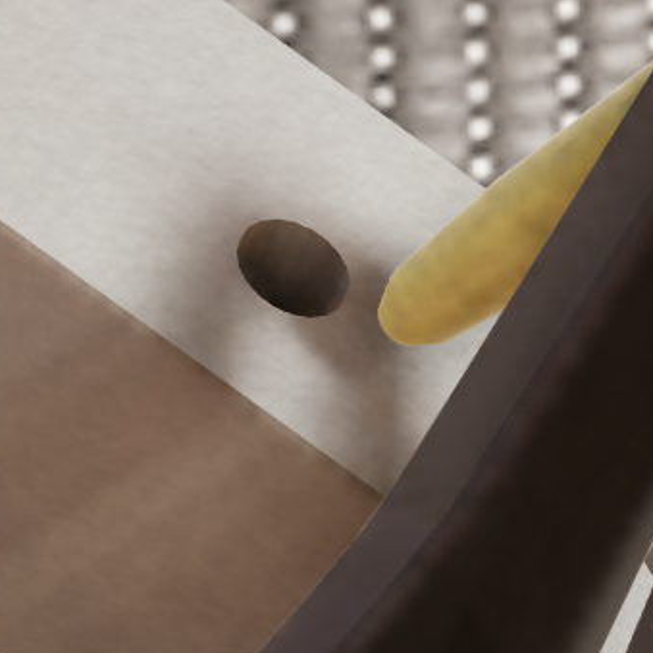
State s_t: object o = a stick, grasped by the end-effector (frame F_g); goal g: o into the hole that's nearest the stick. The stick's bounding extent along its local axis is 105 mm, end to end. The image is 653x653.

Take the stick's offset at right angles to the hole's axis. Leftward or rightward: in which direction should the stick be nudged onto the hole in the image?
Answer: Leftward

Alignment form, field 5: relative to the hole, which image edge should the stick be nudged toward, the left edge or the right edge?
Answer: Left edge

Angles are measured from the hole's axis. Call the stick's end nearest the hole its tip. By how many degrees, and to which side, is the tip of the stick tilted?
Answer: 13° to the left

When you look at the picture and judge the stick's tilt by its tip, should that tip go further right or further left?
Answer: The tip should go further right.

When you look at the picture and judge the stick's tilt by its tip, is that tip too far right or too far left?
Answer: The tip is too far left.

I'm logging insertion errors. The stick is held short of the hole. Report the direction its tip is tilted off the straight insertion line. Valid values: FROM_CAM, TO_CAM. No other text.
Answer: FROM_CAM

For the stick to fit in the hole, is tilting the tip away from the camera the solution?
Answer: No

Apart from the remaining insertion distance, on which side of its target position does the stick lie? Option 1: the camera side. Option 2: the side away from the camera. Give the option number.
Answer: 1

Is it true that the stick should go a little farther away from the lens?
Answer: Yes
